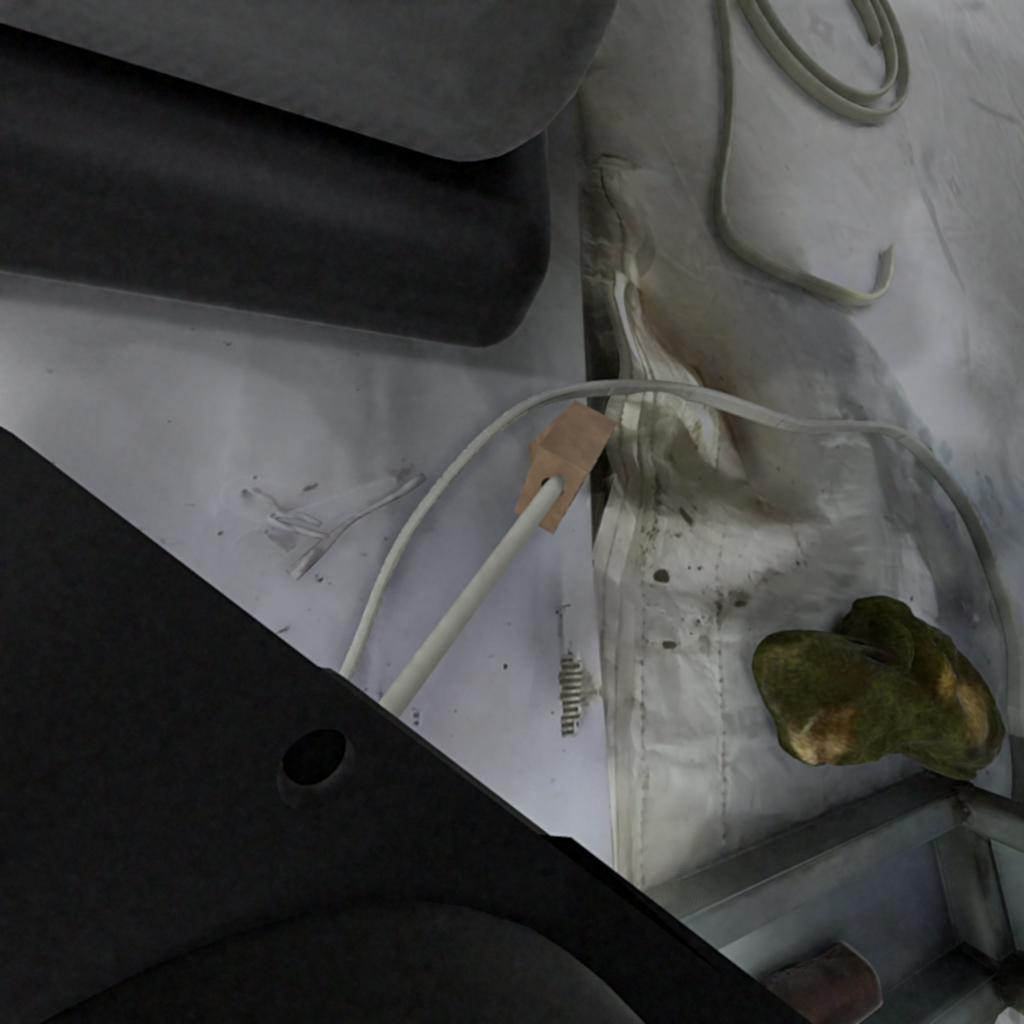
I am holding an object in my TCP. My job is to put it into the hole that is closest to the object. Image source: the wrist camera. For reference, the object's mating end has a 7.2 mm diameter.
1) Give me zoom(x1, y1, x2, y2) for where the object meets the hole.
zoom(500, 450, 600, 550)
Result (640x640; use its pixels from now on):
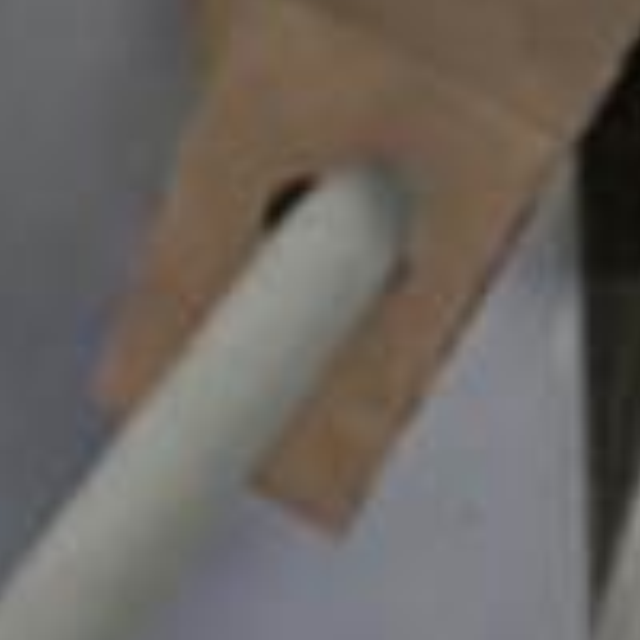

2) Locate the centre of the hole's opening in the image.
(335, 241)

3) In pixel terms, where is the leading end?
(392, 173)

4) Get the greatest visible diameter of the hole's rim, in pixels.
160 px

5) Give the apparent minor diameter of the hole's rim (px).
109 px

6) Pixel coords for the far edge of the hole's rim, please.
(305, 286)

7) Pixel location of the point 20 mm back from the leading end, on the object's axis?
(225, 398)

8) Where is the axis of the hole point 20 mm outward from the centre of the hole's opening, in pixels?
(198, 444)

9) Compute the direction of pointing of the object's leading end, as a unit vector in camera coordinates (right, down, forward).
[0.54, -0.70, 0.46]

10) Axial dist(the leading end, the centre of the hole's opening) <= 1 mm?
yes

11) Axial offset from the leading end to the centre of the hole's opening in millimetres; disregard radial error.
0.7 mm

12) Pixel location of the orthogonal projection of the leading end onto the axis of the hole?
(331, 248)

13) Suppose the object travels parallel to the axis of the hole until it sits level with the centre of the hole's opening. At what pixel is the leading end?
(397, 166)

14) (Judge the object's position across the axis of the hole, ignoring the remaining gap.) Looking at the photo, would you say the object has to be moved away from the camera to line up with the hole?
Yes

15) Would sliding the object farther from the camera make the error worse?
No

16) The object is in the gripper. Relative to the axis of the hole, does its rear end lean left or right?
left

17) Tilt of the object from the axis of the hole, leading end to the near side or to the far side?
near side

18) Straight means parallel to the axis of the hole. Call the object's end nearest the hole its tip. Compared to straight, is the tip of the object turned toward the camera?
Yes

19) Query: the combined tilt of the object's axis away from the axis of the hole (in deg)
9°
